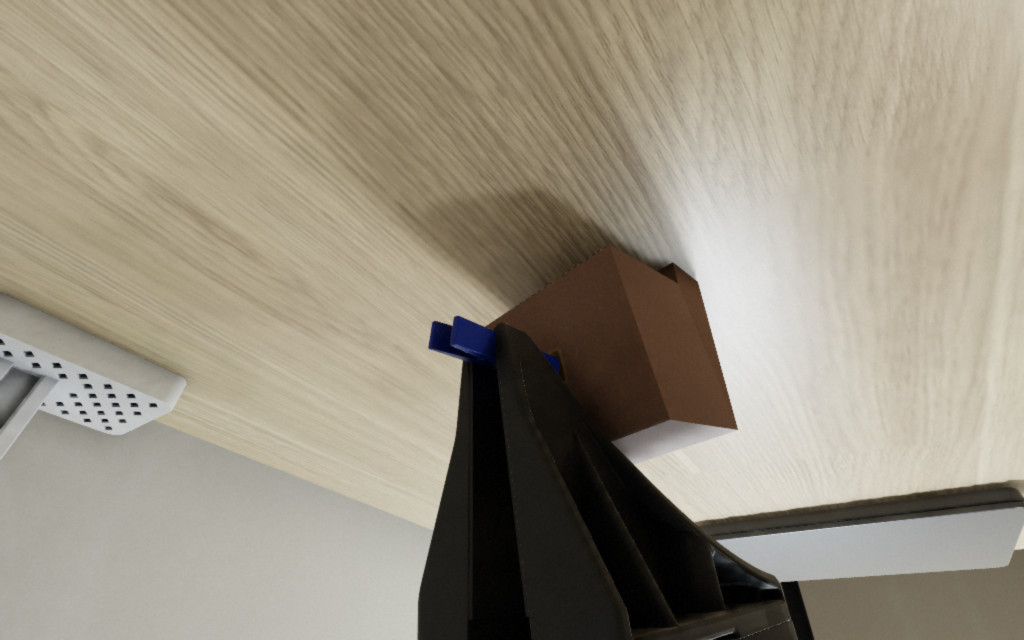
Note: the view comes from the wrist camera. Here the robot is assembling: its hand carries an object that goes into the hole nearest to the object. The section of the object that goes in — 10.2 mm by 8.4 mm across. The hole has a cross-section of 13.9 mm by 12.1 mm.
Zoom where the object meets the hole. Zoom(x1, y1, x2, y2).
zoom(480, 280, 660, 460)
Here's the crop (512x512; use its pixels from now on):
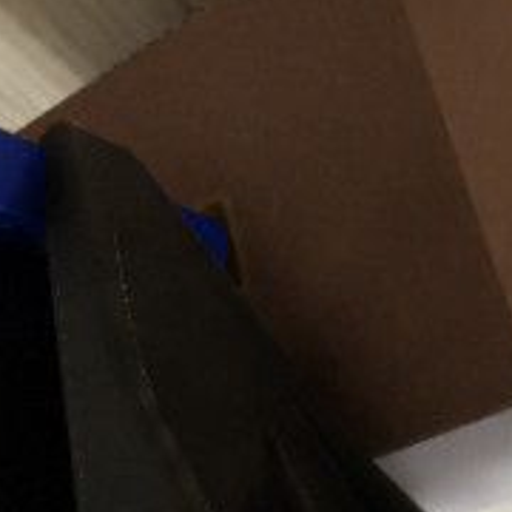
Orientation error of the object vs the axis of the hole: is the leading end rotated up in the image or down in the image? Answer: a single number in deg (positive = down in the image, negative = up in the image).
5
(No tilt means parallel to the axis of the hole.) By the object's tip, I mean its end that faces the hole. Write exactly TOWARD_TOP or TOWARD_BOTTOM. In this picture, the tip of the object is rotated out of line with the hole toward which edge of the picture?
TOWARD_BOTTOM
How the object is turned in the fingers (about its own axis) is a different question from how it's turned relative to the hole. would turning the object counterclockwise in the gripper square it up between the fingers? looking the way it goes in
yes
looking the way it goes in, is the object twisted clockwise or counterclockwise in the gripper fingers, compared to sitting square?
clockwise
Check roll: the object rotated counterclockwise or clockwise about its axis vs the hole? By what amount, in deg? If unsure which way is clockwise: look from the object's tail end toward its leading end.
18 deg clockwise
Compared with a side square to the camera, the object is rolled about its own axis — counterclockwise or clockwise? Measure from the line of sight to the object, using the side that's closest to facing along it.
counterclockwise
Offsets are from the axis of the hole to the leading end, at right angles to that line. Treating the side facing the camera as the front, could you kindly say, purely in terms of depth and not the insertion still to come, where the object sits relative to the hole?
In front of it
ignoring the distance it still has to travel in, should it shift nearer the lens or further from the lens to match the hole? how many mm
further from the lens, 6.5 mm
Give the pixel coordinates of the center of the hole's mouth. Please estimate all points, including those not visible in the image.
(189, 266)
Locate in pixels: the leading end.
(193, 261)
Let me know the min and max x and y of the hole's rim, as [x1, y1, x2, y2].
[138, 197, 245, 334]
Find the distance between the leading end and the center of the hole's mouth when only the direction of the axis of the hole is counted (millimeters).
6.9
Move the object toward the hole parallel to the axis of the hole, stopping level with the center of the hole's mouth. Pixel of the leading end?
(232, 269)
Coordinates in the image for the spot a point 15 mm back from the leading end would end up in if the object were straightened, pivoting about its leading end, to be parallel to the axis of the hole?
(101, 241)
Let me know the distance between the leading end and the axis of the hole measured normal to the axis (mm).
6.6
